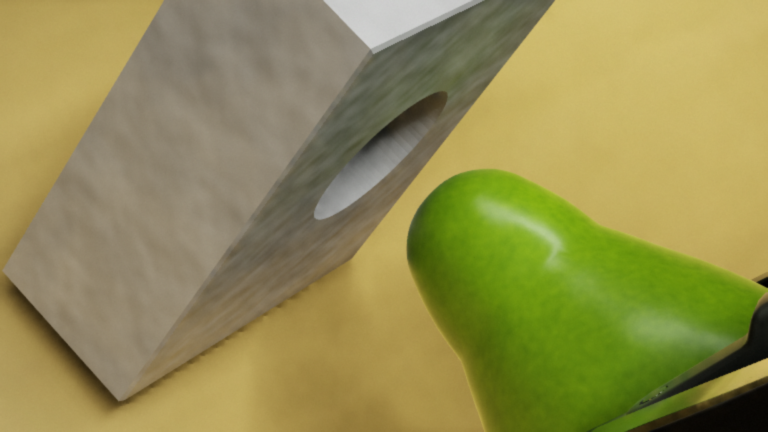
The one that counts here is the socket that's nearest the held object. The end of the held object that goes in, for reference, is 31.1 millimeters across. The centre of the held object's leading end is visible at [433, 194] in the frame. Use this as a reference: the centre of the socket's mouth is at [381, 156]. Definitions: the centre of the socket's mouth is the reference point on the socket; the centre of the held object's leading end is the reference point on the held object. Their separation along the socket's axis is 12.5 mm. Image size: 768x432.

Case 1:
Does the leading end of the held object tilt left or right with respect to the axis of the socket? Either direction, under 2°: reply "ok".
ok
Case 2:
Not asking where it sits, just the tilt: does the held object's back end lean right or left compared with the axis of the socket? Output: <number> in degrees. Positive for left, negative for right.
-0.7
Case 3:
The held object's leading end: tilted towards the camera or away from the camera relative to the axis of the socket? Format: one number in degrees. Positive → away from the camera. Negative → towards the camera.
0.7
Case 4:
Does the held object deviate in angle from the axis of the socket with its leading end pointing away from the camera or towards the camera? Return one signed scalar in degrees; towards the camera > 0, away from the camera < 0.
-0.7
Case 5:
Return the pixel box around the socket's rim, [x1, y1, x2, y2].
[314, 91, 447, 219]
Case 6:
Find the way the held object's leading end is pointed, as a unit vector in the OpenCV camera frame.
[-0.69, -0.70, 0.19]
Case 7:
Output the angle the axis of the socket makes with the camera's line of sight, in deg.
78.4
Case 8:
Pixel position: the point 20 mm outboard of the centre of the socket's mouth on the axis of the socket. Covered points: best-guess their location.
[451, 229]
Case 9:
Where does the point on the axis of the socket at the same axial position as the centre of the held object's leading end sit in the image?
[425, 201]
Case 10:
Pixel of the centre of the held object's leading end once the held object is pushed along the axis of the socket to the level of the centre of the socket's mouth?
[390, 149]
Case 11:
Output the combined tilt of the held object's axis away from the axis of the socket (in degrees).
1.0
